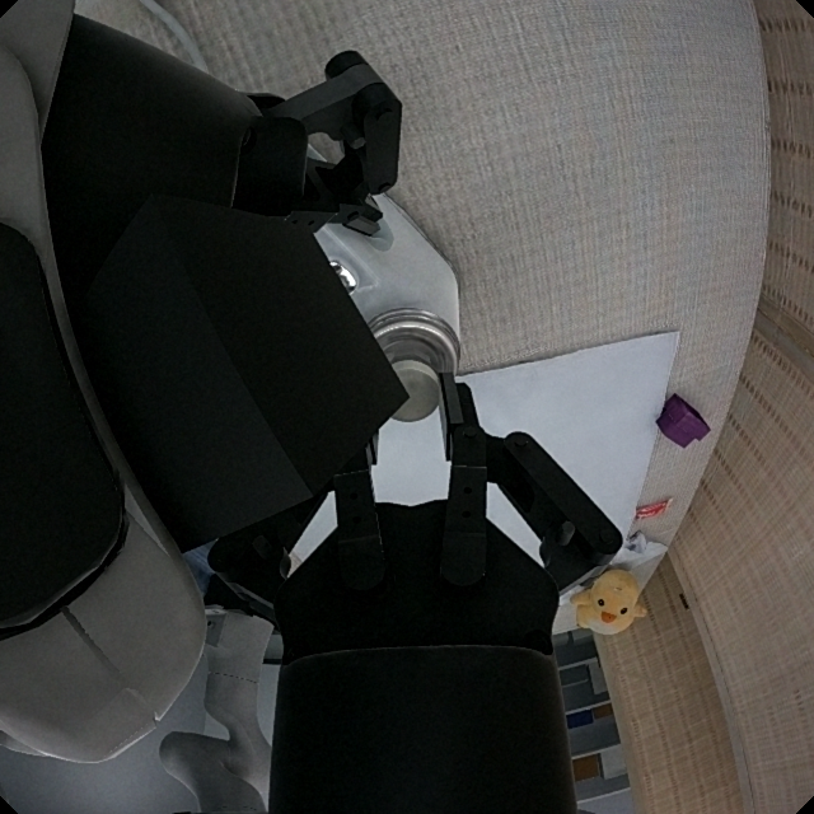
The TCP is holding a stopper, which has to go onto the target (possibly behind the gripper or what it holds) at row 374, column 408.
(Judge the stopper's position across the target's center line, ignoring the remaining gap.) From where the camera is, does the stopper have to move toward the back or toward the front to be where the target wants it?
front
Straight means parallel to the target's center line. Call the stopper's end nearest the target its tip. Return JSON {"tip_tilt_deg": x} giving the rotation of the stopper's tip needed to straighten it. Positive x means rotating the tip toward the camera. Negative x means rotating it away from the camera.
{"tip_tilt_deg": 6}
